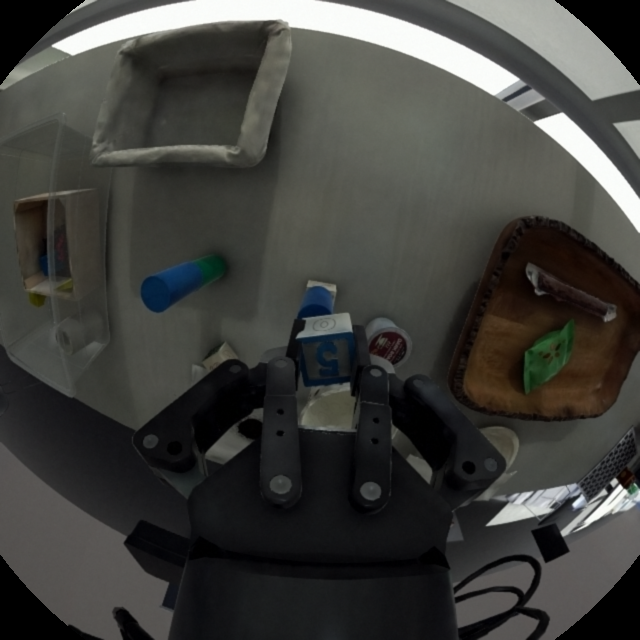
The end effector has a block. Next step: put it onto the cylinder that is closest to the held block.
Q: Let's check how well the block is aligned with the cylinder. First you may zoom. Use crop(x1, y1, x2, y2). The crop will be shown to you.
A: crop(220, 260, 370, 410)
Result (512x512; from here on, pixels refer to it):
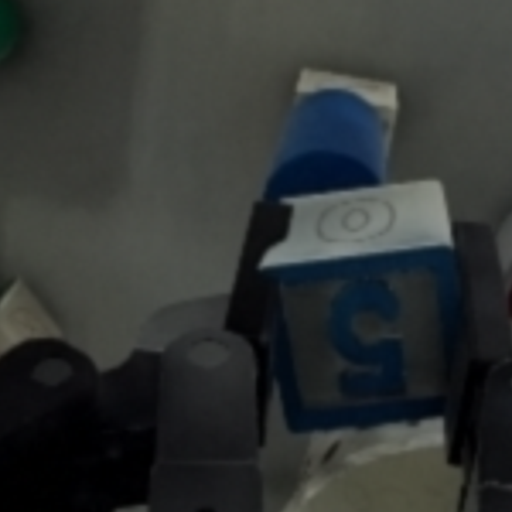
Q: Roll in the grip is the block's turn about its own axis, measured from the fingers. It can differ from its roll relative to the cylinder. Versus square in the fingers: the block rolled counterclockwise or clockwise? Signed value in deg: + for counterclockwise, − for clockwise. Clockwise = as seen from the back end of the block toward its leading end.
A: 13
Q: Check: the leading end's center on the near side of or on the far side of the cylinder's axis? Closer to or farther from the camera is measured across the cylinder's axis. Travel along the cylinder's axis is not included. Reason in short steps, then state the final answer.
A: Leading end at (368, 266), cylinder at (324, 209)
Gap along the axis ≈ 48.8 mm
Pushed straight on, it lands at (368, 176)
Its miss has a component of 35.6 px to the near side
Scale that way ≈ 4.08 px/mm
Offset = 35.6 / 4.08 = 8.7 mm
Final answer: Near side
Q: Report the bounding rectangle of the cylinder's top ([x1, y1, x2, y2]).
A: [261, 150, 387, 266]
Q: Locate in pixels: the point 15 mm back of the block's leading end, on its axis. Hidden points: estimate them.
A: (368, 304)
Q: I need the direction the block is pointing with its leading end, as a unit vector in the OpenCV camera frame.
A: [0.03, -0.36, 0.93]
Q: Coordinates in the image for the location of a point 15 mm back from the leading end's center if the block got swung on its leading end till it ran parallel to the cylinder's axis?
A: (368, 304)
